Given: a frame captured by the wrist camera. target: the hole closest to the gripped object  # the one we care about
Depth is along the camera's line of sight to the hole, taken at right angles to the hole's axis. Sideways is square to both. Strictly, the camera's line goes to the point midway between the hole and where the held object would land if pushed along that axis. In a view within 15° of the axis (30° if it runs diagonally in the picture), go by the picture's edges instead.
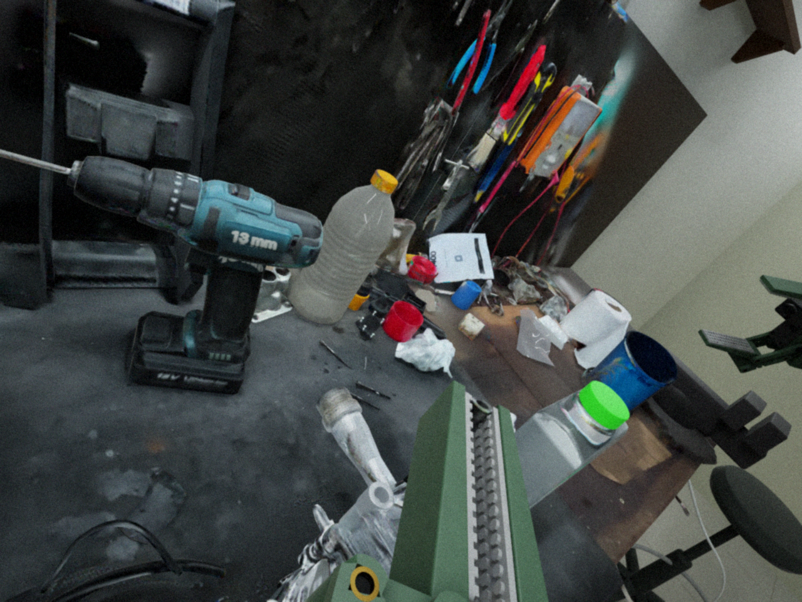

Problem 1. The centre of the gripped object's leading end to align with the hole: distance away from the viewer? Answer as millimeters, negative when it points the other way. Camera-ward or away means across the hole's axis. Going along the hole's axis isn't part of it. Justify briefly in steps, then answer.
Leading end at (408, 482), hole at (381, 494)
Gap along the axis ≈ 12.3 mm
Pushed straight in, it lands at (393, 498)
Its miss has a component of 6.3 px away from the viewer
Scale that way ≈ 1.96 px/mm
Offset = 6.3 / 1.96 = 3.2 mm
Final answer: -3.2
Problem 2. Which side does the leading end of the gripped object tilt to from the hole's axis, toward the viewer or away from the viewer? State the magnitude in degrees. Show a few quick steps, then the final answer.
If it were straight, the gripped object would be seen about 44° from end-on
It's seen about 46° from end-on
Its back end leans 46 - 44 = 2° away from the viewer, so its leading end points toward the viewer
Final answer: 2° toward
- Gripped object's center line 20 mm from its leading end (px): (436, 453)
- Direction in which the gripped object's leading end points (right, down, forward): [-0.50, 0.72, 0.47]
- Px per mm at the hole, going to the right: 2.6
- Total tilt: 2°
